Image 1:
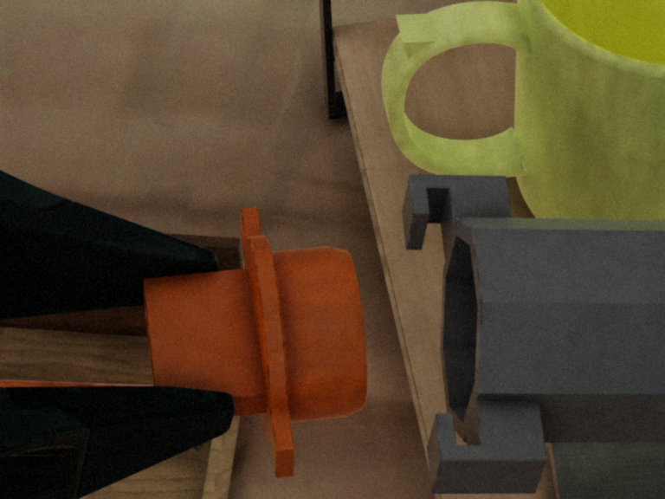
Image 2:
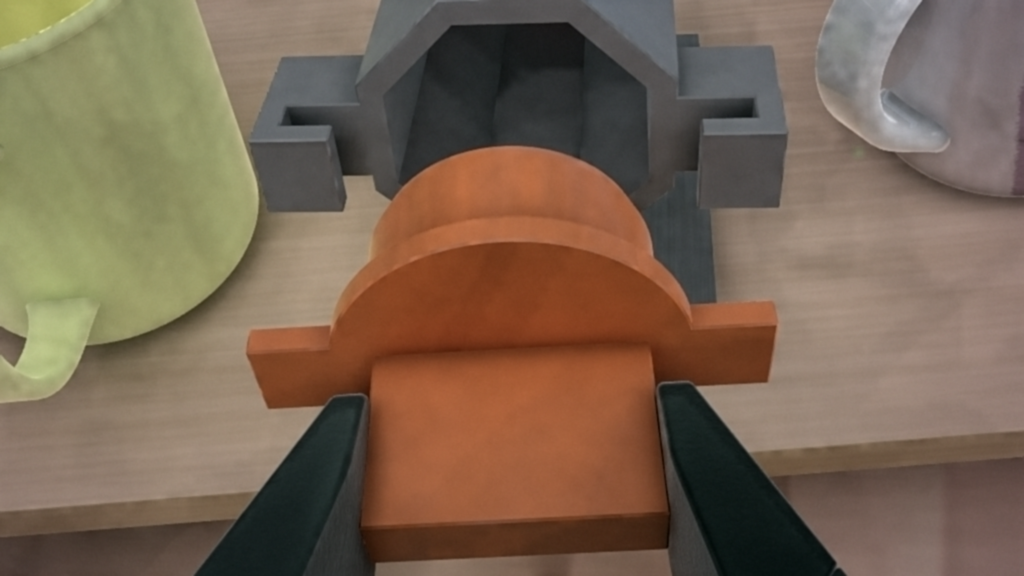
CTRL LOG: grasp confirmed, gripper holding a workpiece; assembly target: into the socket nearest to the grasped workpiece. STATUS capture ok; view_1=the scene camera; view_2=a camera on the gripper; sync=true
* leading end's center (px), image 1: [354, 329]
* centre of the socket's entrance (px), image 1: [459, 328]
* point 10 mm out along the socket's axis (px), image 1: [415, 328]
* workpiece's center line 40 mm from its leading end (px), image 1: [176, 347]
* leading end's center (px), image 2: [510, 243]
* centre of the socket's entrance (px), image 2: [518, 139]
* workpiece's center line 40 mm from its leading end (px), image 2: [515, 493]
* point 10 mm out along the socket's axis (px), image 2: [514, 179]
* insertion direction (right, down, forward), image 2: [0.07, -0.69, 0.72]
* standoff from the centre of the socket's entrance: 24 mm
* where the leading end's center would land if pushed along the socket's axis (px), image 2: [521, 140]
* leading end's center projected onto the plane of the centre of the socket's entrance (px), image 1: [459, 330]
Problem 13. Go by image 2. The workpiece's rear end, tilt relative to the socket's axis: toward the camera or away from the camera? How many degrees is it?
away, 4°
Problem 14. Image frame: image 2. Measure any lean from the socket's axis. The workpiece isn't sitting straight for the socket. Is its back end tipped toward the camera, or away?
Away
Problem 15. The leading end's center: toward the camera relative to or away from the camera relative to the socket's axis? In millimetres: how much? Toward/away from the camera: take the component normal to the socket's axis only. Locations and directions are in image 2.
0 mm
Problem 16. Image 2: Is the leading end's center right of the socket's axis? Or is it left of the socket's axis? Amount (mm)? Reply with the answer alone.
0 mm
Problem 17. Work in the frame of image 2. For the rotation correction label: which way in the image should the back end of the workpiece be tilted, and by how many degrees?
Left, 5°
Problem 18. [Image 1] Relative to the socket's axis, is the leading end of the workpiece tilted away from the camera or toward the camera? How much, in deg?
toward, 1°
